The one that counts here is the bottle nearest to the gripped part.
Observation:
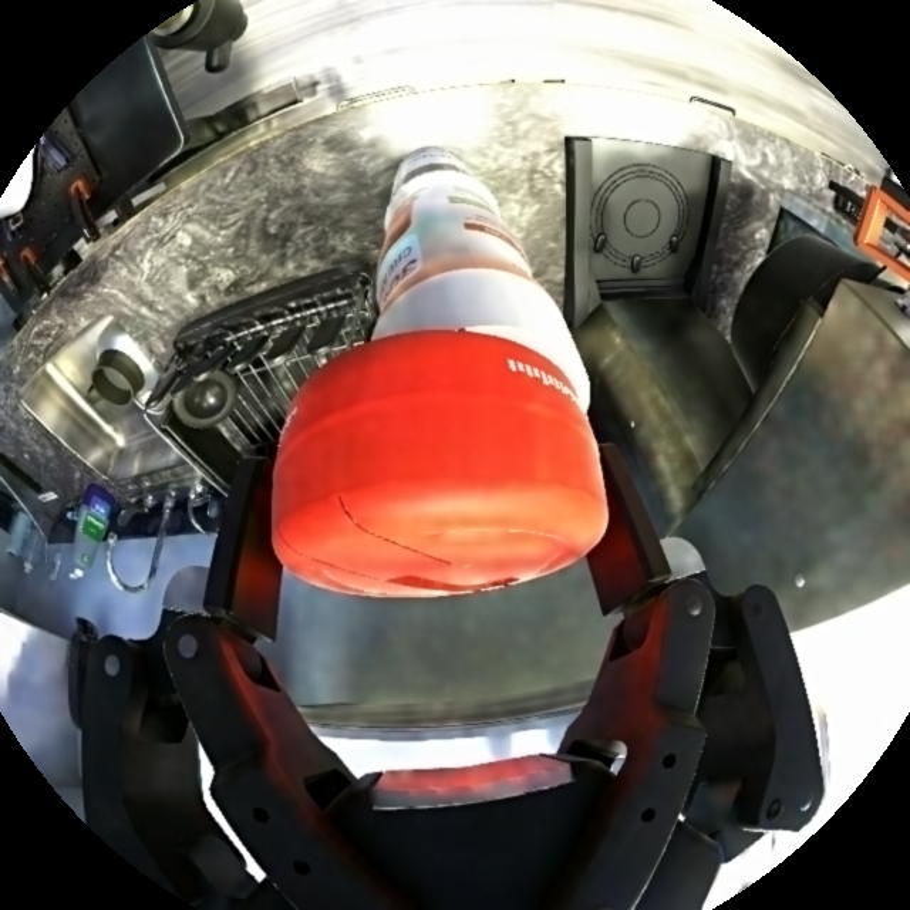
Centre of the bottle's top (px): (480, 424)
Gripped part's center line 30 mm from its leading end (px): (442, 563)
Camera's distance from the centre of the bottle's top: 10.5 cm
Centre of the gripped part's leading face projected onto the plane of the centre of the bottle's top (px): (429, 411)
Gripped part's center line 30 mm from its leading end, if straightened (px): (442, 560)
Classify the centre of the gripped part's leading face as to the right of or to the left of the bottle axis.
Left
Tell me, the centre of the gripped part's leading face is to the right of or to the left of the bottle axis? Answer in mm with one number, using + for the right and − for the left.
-13.5
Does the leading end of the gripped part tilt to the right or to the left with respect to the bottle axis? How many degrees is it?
Right, 1°
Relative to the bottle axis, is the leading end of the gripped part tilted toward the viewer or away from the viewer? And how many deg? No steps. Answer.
Toward, 5°
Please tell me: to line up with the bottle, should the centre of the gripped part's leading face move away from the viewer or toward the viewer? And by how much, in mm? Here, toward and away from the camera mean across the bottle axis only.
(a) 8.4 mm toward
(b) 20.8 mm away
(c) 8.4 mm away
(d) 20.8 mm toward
c
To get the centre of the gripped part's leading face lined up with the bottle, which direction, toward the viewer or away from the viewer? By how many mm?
Away, 8.4 mm
